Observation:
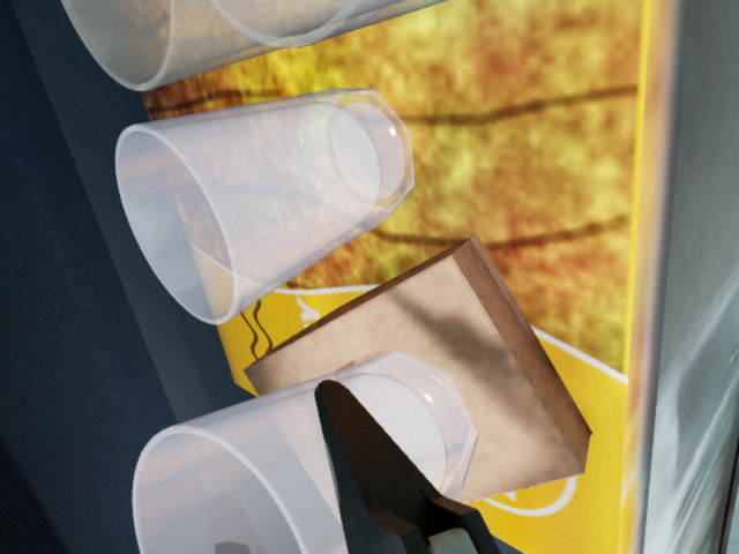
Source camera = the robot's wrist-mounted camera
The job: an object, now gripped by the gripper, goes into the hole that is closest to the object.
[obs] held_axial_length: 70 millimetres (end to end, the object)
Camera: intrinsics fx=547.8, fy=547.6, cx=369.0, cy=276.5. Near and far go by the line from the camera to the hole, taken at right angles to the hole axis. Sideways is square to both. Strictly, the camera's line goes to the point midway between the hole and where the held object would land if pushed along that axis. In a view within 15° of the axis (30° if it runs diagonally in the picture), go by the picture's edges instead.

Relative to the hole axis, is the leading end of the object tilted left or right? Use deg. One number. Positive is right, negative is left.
12

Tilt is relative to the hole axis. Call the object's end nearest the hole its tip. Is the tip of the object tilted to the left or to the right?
The tip is tilted to the right.

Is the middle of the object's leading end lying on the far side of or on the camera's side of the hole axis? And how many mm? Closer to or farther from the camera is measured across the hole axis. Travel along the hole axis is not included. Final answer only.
Camera's side, 8.2 mm

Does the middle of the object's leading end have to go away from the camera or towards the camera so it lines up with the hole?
Away

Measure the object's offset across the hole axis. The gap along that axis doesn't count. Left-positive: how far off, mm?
-4.3 mm

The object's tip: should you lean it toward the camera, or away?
toward

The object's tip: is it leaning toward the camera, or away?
away
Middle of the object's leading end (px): (411, 422)
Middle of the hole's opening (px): (394, 420)
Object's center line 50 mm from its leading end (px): (288, 509)
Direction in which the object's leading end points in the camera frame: [0.57, -0.15, 0.80]
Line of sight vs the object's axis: 39 degrees
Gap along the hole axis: 5.7 mm
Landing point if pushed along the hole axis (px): (418, 411)
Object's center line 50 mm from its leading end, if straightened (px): (322, 552)
